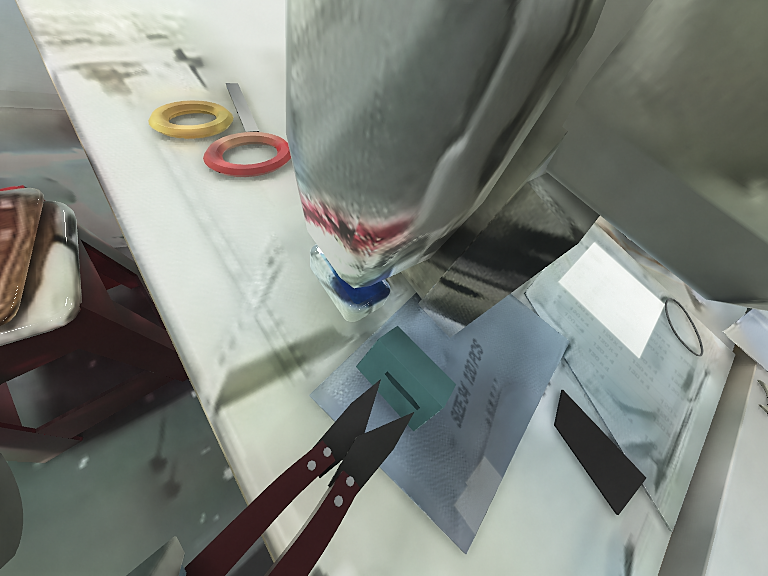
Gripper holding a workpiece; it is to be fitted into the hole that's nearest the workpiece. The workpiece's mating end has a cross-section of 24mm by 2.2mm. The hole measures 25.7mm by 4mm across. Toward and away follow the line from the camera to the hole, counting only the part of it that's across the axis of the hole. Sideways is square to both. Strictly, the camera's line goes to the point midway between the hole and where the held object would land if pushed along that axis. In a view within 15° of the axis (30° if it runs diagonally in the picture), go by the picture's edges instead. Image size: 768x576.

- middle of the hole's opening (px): [402, 390]
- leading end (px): [396, 395]
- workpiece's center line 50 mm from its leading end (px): [323, 482]
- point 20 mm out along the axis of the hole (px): [383, 412]
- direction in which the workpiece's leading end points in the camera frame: [0.54, -0.27, 0.80]
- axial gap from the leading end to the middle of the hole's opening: 12.9 mm
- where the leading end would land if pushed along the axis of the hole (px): [407, 382]
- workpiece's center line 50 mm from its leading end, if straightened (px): [328, 476]

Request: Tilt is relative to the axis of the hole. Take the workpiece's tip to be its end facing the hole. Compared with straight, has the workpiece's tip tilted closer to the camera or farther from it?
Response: Closer to the camera.

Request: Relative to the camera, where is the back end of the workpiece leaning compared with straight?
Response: Away from the camera

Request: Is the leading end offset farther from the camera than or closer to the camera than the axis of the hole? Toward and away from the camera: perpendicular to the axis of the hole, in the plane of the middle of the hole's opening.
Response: closer

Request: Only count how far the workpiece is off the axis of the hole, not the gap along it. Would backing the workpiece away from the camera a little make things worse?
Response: No
